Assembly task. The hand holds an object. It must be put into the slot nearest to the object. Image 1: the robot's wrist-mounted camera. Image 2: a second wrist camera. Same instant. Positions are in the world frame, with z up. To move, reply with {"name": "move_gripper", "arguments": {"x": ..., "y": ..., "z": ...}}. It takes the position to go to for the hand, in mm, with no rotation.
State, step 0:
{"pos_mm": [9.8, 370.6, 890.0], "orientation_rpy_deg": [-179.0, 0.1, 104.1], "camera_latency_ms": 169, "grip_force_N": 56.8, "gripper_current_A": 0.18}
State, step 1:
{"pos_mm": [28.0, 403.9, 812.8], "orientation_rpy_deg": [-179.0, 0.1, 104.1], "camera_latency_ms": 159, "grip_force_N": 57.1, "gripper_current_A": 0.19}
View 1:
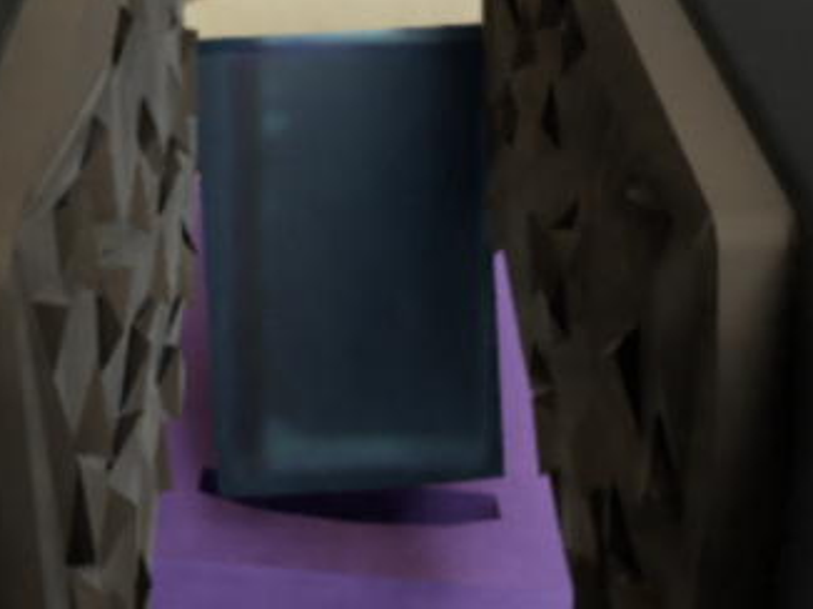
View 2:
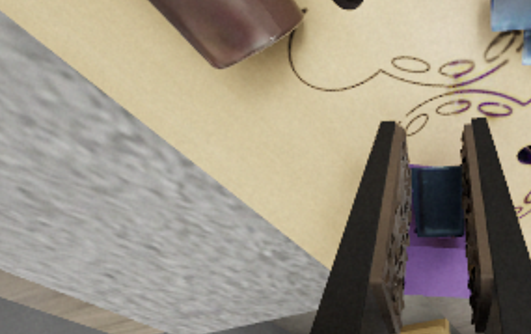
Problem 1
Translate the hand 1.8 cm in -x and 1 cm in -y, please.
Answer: {"name": "move_gripper", "arguments": {"x": 10.0, "y": 393.9, "z": 812.8}}
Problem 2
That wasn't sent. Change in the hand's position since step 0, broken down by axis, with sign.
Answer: [18.2, 33.3, -77.2]
